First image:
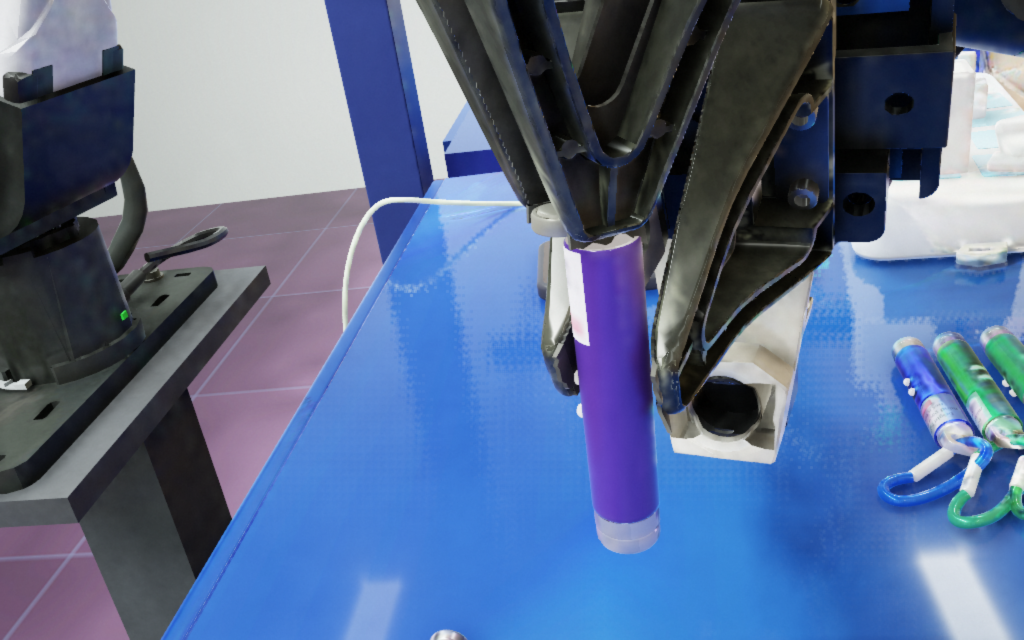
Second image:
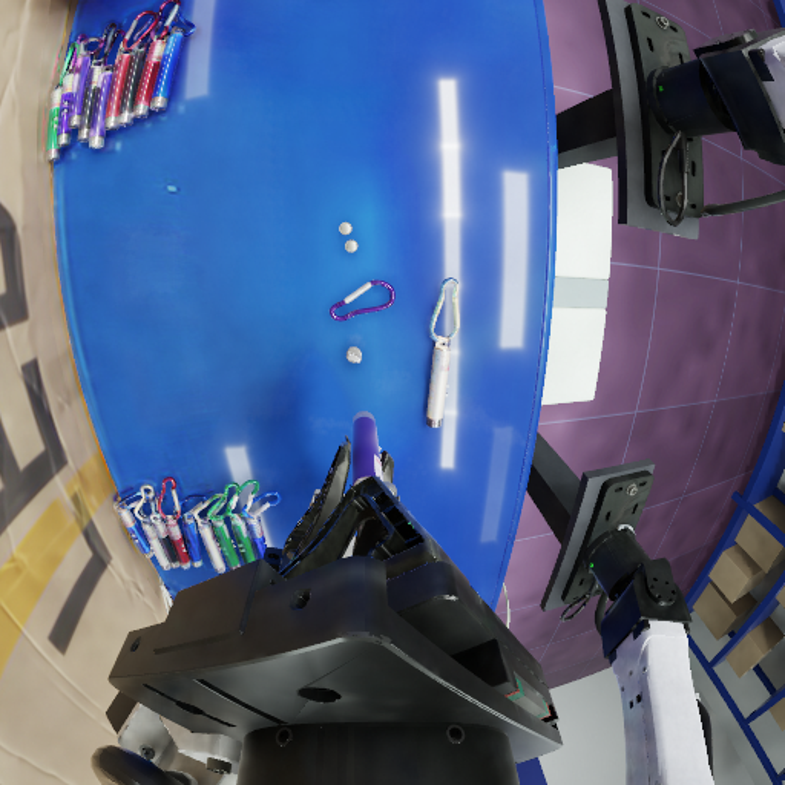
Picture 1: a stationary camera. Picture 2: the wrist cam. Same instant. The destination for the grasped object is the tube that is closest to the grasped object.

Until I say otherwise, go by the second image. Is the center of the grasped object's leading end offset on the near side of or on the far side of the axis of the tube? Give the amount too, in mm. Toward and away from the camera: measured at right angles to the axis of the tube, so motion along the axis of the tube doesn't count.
0.0 mm
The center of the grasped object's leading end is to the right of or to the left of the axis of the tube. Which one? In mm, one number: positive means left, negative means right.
-6.9
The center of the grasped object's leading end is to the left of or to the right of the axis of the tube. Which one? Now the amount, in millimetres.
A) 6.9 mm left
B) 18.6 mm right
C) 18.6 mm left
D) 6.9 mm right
D
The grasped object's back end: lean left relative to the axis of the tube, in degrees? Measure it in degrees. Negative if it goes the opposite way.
5
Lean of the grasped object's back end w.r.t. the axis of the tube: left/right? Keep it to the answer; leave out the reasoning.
Left
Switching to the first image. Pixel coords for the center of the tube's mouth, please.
(602, 236)
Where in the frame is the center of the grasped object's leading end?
(558, 228)
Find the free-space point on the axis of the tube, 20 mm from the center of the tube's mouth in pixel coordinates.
(589, 115)
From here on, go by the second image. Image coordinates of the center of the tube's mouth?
(367, 488)
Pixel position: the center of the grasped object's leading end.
(385, 489)
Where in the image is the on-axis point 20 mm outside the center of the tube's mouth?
(371, 521)
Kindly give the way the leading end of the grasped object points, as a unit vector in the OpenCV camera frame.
[-0.02, -0.39, 0.92]
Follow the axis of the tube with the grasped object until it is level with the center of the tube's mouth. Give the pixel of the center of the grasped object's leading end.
(385, 486)
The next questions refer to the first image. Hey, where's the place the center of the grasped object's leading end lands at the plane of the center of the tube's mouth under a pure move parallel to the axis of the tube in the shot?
(560, 241)
